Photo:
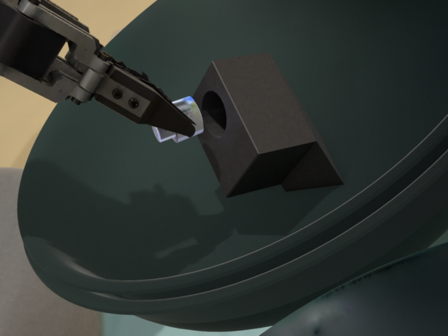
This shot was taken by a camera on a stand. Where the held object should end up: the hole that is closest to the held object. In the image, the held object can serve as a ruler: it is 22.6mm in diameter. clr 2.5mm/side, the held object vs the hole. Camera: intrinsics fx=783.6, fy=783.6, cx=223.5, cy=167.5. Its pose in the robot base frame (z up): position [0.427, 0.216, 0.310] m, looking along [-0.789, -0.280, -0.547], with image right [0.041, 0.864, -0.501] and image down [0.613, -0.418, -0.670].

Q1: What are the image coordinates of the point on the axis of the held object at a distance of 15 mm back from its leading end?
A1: x=173, y=122

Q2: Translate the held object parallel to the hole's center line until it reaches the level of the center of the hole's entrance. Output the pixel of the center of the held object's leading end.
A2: x=213, y=110

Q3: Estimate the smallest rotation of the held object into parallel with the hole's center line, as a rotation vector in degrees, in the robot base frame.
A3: [-14, -2, 9]

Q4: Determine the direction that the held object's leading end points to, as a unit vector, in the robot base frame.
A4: [-0.37, 0.86, -0.35]

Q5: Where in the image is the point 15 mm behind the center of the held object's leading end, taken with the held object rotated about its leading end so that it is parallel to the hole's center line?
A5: x=174, y=118

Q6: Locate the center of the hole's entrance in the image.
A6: x=213, y=114

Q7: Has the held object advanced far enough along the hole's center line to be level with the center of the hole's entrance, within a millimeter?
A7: No

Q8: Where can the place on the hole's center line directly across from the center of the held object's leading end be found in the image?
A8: x=197, y=117

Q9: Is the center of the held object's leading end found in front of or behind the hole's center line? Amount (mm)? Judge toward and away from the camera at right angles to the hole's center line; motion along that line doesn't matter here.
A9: 0.6 mm in front

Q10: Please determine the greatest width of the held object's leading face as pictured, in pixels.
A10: 38

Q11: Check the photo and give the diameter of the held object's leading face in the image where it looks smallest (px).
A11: 9

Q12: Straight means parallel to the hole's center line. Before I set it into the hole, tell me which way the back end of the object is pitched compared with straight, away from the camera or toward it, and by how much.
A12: Away from the camera by 14°

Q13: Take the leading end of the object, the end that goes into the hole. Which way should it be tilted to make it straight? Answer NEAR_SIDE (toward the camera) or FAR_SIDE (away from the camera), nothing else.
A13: FAR_SIDE

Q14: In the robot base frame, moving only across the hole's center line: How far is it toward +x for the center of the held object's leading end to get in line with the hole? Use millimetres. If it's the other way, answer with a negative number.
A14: 0.8

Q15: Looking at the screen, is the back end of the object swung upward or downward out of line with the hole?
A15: downward

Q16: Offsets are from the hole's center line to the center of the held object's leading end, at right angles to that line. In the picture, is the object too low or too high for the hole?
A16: It's too high in the picture.

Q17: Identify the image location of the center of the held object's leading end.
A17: x=197, y=113
